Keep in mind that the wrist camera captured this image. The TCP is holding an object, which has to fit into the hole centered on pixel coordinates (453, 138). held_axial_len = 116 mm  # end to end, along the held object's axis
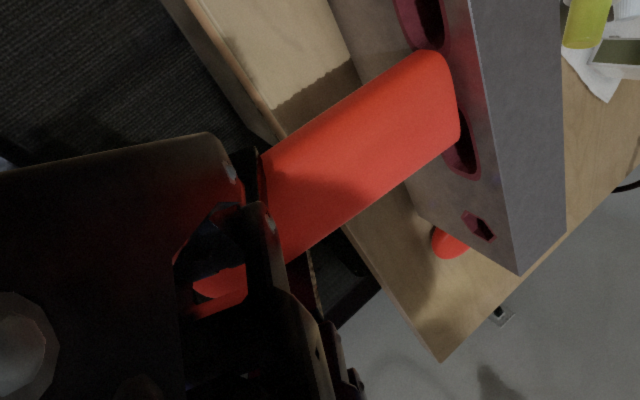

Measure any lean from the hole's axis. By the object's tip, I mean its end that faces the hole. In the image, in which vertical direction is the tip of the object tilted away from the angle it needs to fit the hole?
Down
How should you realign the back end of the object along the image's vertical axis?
Tilt it down
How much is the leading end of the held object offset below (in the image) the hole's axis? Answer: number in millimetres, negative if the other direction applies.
-17.1
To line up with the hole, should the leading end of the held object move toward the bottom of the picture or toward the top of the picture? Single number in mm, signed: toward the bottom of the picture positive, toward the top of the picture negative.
+17.1
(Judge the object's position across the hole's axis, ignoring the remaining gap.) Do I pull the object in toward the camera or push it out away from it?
Push it out away from the camera, 18.4 mm.
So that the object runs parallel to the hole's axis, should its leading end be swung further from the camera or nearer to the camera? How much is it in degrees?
Nearer, 1°
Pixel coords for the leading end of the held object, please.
[438, 98]
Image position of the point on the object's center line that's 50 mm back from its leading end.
[337, 168]
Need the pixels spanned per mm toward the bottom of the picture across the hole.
2.3
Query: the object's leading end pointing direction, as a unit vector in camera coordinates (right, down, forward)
[0.81, -0.57, 0.16]
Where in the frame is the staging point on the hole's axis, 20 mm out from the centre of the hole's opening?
[421, 166]
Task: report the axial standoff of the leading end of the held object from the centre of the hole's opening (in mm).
4.4 mm
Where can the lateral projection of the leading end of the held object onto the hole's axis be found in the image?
[446, 144]
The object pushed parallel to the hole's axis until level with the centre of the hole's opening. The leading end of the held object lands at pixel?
[445, 91]
